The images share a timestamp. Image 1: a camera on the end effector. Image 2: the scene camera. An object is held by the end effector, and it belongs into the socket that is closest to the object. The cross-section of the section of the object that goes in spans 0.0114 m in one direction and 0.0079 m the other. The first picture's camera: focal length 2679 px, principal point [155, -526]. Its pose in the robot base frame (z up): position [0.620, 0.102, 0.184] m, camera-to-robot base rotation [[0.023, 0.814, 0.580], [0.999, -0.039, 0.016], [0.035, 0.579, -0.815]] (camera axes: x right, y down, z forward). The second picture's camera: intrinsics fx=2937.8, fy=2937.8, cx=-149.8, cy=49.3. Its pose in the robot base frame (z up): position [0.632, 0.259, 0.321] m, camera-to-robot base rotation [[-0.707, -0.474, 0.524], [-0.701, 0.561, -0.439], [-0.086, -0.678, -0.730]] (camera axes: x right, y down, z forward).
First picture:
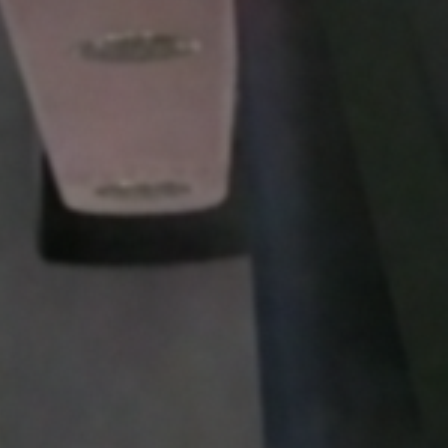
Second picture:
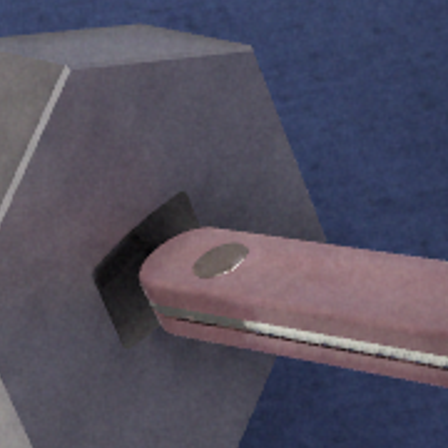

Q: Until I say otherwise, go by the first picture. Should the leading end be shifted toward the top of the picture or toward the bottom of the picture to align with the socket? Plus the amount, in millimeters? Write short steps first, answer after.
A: Leading end at [144, 161], socket at [147, 175]
Gap along the axis ≈ 1.0 mm
Pushed straight in, it lands at [144, 165]
Its miss has a component of 10.1 px toward the top of the picture
Scale that way ≈ 14.03 px/mm
Offset = 10.1 / 14.03 = 0.7 mm
=> Down, 0.7 mm
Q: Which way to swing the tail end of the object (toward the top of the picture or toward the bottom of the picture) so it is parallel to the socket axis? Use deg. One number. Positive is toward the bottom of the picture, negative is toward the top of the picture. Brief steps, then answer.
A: Leading end at [144, 161]
30 mm back along its center line: [135, 80]
If it were straight, that would be at [140, 29]
The difference has a component of 49.9 px toward the bottom of the picture
At about 16.05 px/mm, that's 49.9 / 16.05 = 3.1 mm
Its tail end leans asin(3.1 / 30) = 6° that way, so its leading end points toward the top of the picture
=> -6
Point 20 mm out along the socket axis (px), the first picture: [144, 93]
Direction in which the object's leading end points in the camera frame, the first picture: [0.02, 0.40, 0.92]
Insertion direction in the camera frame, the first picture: [0.01, 0.49, 0.87]
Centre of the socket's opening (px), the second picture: [155, 270]
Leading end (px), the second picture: [164, 276]
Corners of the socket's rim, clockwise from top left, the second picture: [88, 268], [183, 184], [219, 271], [127, 356]
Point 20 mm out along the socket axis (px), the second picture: [282, 307]
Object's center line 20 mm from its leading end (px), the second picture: [287, 296]
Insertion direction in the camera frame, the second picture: [-0.60, -0.14, 0.78]
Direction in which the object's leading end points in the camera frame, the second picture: [-0.57, -0.05, 0.82]
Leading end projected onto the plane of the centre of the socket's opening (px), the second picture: [158, 274]
